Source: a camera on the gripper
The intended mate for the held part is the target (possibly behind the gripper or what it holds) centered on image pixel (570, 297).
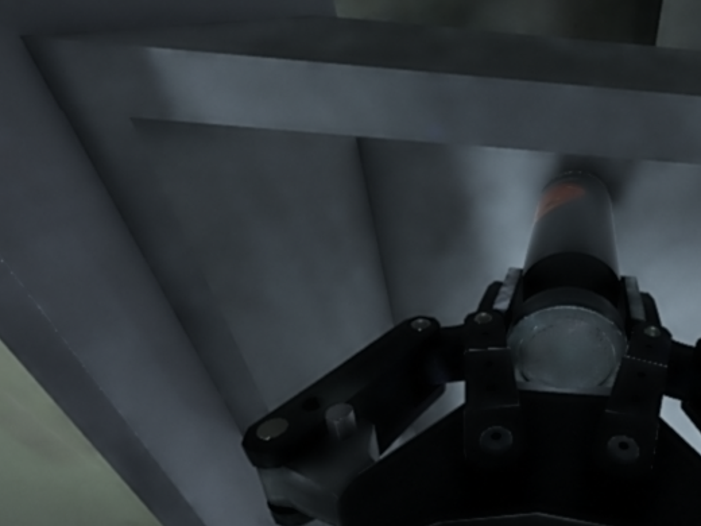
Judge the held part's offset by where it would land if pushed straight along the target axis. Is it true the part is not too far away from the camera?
No
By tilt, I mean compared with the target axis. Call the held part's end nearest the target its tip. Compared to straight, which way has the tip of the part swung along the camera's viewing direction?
Away from the camera
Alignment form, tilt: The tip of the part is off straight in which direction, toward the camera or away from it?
The tip is off straight by 4° away from the camera.
